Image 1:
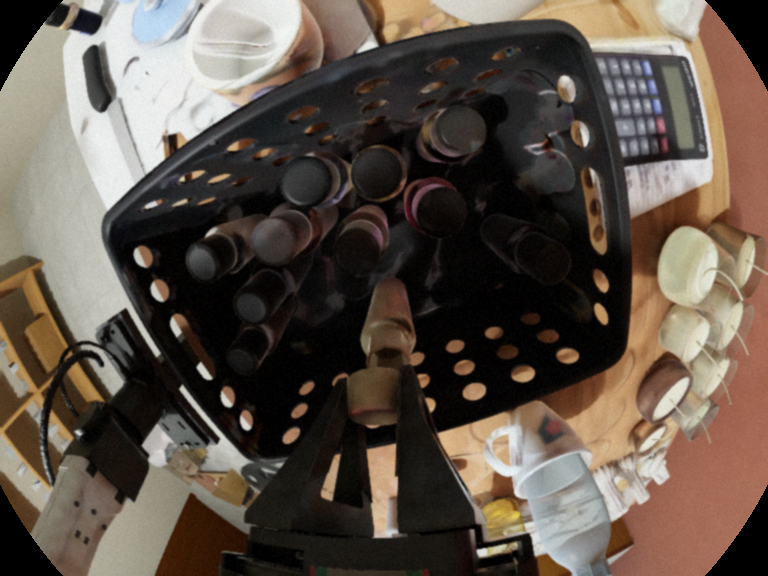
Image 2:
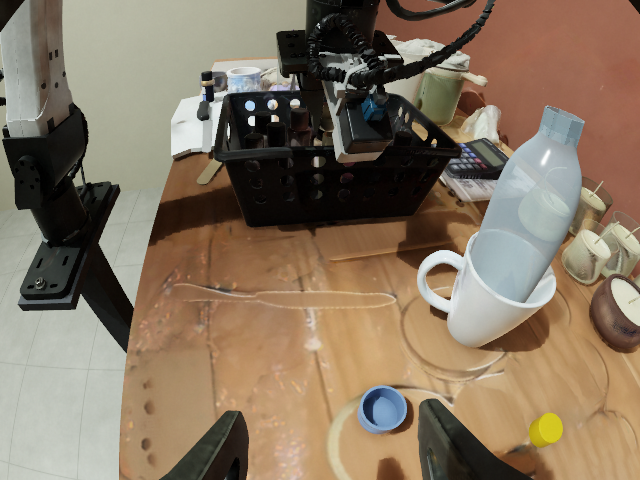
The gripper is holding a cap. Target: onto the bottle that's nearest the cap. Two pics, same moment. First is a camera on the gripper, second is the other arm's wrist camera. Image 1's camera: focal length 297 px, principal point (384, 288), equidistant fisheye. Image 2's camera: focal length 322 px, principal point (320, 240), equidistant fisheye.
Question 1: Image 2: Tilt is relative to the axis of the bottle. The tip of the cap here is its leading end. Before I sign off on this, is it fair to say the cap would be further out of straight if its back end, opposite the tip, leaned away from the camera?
No
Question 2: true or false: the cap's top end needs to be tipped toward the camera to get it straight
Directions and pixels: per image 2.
false
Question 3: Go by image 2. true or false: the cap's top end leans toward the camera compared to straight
true
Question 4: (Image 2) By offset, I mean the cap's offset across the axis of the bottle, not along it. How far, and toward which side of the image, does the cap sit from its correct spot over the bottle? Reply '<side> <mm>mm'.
left 5.5mm
